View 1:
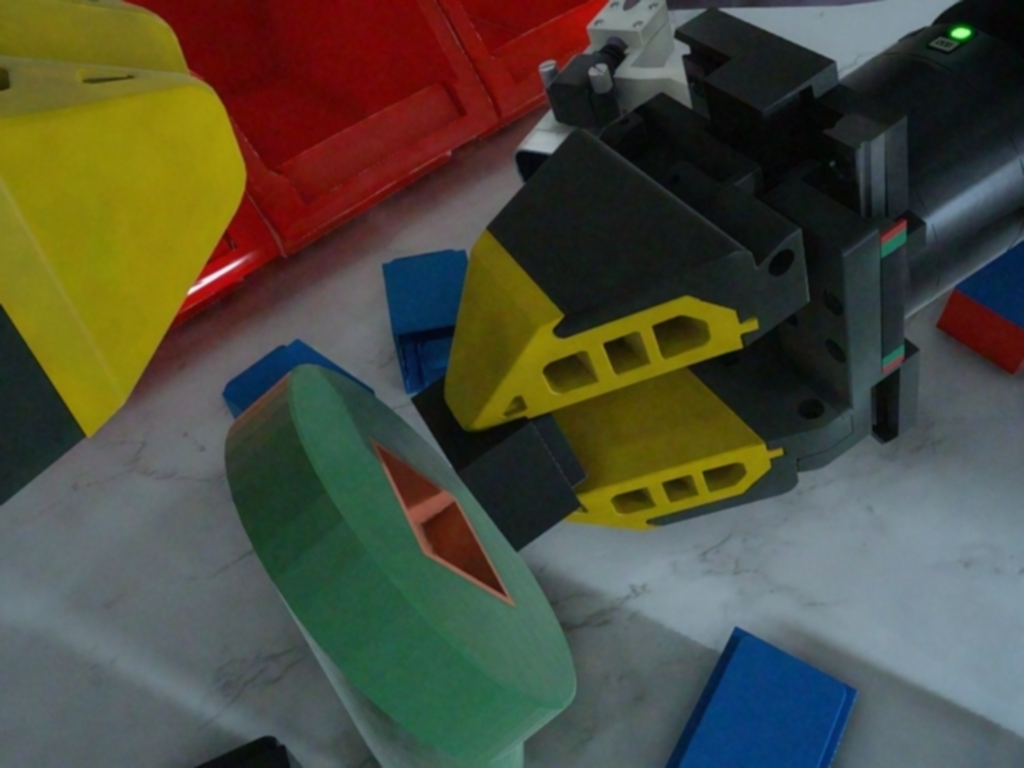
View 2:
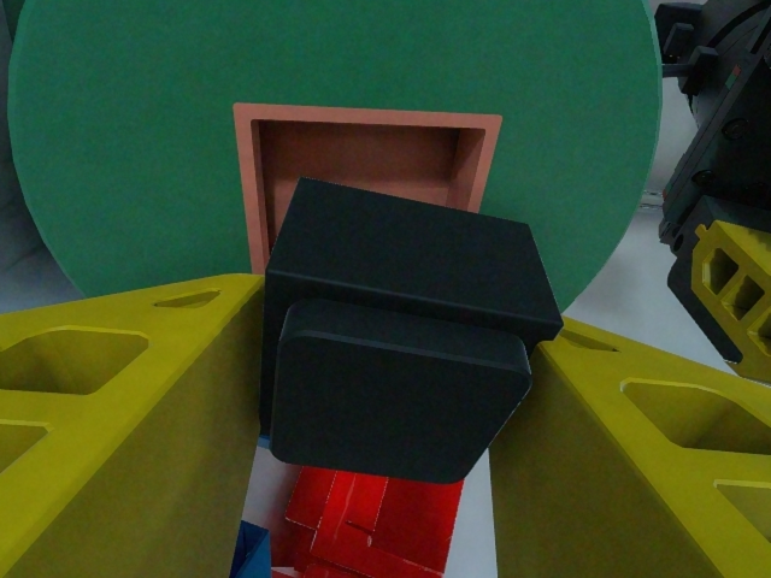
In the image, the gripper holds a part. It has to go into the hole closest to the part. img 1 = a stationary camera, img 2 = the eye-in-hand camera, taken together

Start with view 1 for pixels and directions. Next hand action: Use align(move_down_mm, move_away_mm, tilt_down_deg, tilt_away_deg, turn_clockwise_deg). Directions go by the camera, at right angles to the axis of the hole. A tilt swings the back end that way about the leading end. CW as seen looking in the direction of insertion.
align(5.3, -0.4, -5, -9, -7)
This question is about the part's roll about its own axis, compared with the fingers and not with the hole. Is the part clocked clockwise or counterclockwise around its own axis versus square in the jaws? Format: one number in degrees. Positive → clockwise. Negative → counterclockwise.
8
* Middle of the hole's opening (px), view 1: [442, 521]
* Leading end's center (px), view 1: [462, 475]
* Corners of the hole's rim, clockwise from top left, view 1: [376, 444], [454, 500], [508, 598], [426, 549]
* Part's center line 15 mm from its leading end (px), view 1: [514, 438]
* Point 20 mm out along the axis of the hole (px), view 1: [506, 467]
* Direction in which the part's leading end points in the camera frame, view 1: [-0.82, 0.57, -0.07]
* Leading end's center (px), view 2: [392, 286]
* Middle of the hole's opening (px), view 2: [365, 225]
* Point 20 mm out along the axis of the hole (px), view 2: [382, 307]
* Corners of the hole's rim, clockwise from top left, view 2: [249, 118], [486, 128], [445, 299], [267, 304]
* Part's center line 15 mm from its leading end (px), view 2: [389, 363]
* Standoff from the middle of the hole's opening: 11 mm
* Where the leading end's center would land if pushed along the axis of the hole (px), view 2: [382, 246]
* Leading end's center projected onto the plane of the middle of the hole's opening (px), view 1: [428, 504]
